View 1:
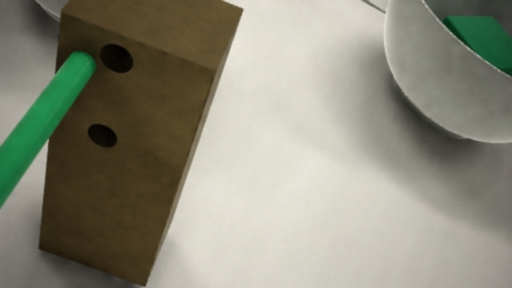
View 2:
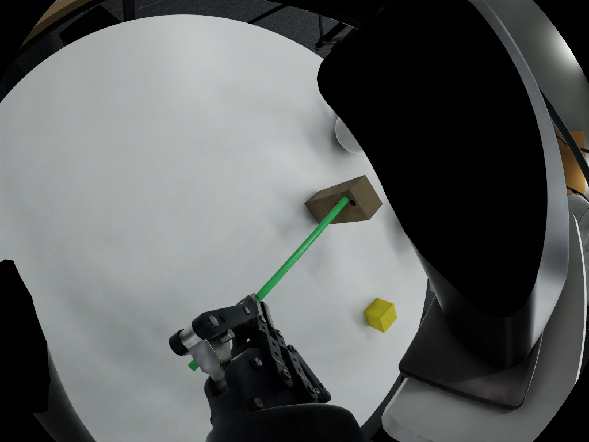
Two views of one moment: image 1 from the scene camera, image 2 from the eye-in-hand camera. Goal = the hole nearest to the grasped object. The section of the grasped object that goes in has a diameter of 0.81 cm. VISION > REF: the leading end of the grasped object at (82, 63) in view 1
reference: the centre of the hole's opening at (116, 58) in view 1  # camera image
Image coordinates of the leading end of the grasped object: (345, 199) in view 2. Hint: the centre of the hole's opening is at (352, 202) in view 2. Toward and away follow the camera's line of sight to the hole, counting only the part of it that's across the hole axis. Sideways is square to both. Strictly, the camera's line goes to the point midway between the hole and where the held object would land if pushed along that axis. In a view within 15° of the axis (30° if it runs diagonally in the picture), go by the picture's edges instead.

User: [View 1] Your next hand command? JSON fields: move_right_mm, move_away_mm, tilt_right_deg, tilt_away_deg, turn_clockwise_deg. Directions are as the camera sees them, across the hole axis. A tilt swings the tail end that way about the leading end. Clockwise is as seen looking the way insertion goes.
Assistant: {"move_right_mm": 6.9, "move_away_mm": -5.9, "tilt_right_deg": -1, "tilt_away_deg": 6, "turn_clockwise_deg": 0}
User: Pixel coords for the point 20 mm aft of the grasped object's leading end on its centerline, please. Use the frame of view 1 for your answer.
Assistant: (54, 102)
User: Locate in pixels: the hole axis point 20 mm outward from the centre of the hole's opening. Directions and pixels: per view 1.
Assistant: (88, 100)
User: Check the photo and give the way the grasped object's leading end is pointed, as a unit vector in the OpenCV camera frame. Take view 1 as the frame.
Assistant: [0.13, -0.60, 0.79]
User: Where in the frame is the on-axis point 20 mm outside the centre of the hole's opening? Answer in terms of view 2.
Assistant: (343, 212)
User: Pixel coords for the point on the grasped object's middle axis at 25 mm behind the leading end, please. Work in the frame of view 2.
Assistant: (334, 212)
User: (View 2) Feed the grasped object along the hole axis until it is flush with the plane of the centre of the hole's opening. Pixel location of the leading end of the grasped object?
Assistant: (347, 197)
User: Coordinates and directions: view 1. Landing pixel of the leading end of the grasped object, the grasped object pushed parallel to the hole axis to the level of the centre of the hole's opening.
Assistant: (87, 57)
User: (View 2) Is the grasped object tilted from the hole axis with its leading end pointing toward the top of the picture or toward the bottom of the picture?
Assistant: Up
